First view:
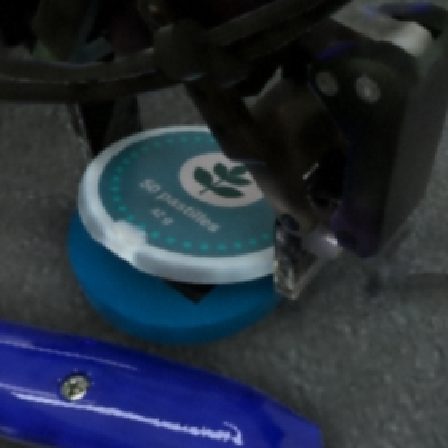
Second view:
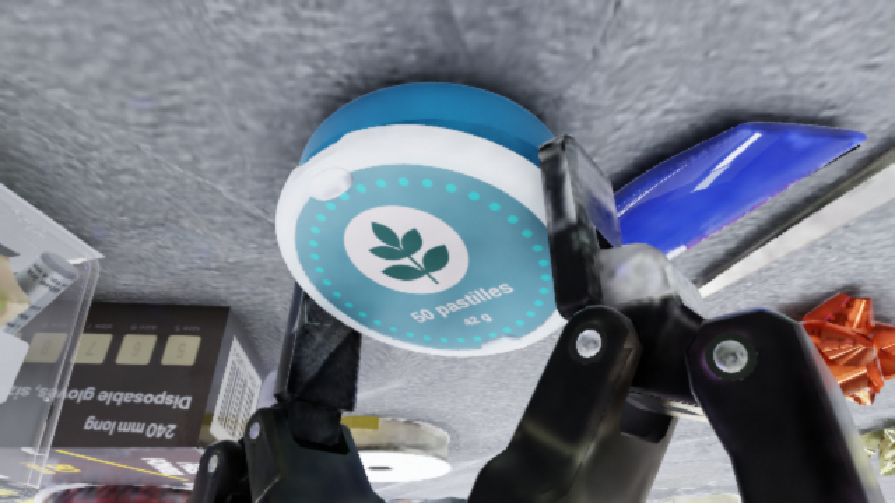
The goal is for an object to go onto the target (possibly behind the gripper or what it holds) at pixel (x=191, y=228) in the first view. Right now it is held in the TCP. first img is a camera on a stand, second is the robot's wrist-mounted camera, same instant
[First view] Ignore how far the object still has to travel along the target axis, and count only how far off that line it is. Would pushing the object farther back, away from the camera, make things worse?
Yes
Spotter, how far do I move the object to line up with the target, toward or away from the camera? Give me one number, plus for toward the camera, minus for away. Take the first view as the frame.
+1 mm
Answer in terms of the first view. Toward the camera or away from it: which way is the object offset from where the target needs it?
Away
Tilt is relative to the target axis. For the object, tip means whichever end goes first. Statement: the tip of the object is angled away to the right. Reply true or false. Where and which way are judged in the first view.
false
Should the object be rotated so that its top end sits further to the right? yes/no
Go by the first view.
no
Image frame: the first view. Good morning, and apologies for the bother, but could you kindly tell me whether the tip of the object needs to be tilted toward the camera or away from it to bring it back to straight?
Away
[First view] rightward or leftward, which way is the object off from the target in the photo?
rightward
